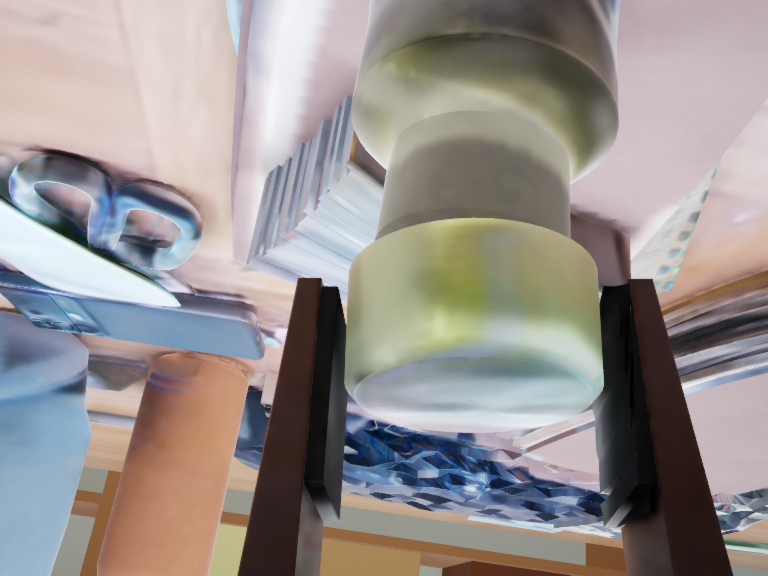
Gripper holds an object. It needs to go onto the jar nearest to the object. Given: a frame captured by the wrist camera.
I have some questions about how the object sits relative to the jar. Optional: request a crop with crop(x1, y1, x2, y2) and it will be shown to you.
crop(290, 110, 630, 450)
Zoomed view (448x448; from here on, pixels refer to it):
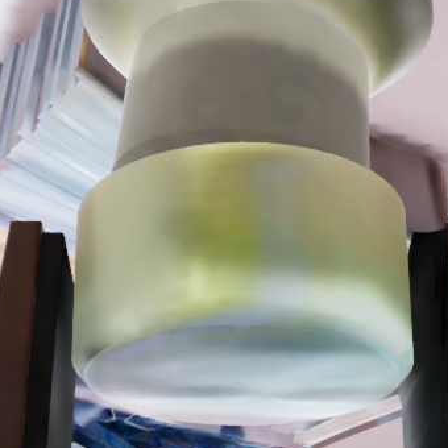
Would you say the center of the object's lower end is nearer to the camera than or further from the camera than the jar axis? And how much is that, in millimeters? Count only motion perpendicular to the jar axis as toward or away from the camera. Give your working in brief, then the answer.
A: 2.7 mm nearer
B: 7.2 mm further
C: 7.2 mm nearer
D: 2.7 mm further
Leading end at x=238, y=230, jar at x=237, y=196
Gap along the axis ≈ 6.9 mm
Pushed straight on, it lands at x=242, y=187
Its miss has a component of 8.5 px nearer to the camera
Scale that way ≈ 3.14 px/mm
Offset = 8.5 / 3.14 = 2.7 mm
=> A
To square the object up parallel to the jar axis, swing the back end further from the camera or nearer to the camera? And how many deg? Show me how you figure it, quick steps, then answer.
Leading end at x=238, y=230
20 mm back along its center line: x=241, y=362
If it were straight, that would be at x=227, y=361
The difference has a component of 0.6 px nearer to the camera
At about 2.29 px/mm, that's 0.6 / 2.29 = 0.3 mm
Its back end leans asin(0.3 / 20) = 1° that way, so its leading end points further from the camera
=> 1 degree further
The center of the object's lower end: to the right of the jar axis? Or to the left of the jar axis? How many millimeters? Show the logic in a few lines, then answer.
Leading end at x=238, y=230, jar at x=237, y=196
Gap along the axis ≈ 6.9 mm
Pushed straight on, it lands at x=242, y=187
Its miss has a component of 3.9 px to the right
Scale that way ≈ 6.76 px/mm
Offset = 3.9 / 6.76 = 0.6 mm
=> 0.6 mm right
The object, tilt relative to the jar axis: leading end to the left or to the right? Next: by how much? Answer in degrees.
5 degrees left
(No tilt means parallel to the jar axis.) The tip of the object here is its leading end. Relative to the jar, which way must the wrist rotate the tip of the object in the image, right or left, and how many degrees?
Right, 5 degrees
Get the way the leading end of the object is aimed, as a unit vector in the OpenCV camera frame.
[0.03, -0.90, 0.44]
